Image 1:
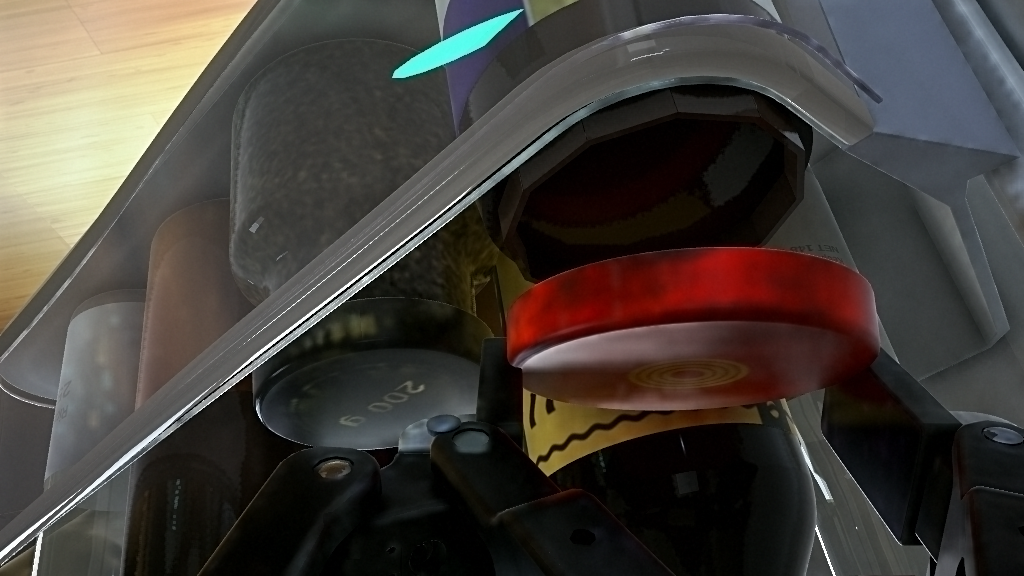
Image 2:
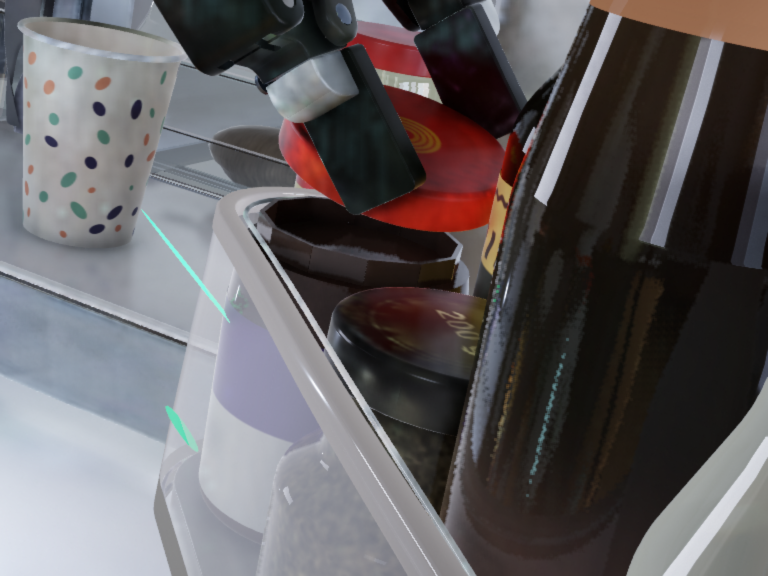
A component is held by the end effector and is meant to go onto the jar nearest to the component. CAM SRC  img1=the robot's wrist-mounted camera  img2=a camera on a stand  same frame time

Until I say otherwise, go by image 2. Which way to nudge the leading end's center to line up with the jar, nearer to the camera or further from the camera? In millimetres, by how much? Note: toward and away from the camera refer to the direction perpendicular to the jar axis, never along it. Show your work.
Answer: Image 2: leading end at (391, 168), jar at (363, 227)
Image 1: leading end at (682, 315), jar at (656, 221)
Let g be the gap along the axis, d the offset away from image 2's camera, and s the offset to the right in image 2
s ≈ 4.3 mm
In image 2 it looks 17.3 mm out along the axis: 0.96 g + 0.27 d = 17.3
In image 1 it looks -0.4 mm across the axis (right is positive): 0.99 d + 0.12 s = -0.4
Solving: g = 18.3 mm, d = -0.9 mm
Answer: 0.9 mm further
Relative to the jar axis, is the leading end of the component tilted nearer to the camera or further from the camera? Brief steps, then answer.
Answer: Leading end at (391, 168)
10 mm back along its center line: (402, 136)
If it were straight, that would be at (399, 133)
The difference has a component of 1.6 px nearer to the camera
At about 0.72 px/mm, that's 1.6 / 0.72 = 2.2 mm
Its tail end leans asin(2.2 / 10) = 13° that way, so its leading end points further from the camera
Answer: further
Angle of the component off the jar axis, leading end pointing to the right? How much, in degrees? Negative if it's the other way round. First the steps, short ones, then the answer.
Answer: Leading end at (391, 168)
10 mm back along its center line: (402, 136)
If it were straight, that would be at (399, 133)
The difference has a component of 3.8 px to the right
At about 3.7 px/mm, that's 3.8 / 3.7 = 1.0 mm
Its tail end leans asin(1.0 / 10) = 6° that way, so its leading end points to the left
Answer: -6
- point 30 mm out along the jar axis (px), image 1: (700, 363)
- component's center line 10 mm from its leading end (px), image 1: (687, 369)
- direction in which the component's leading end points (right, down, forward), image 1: [0.00, -0.94, 0.35]
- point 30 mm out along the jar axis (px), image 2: (385, 122)
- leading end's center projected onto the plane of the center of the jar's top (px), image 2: (378, 231)
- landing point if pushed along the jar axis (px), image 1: (657, 234)
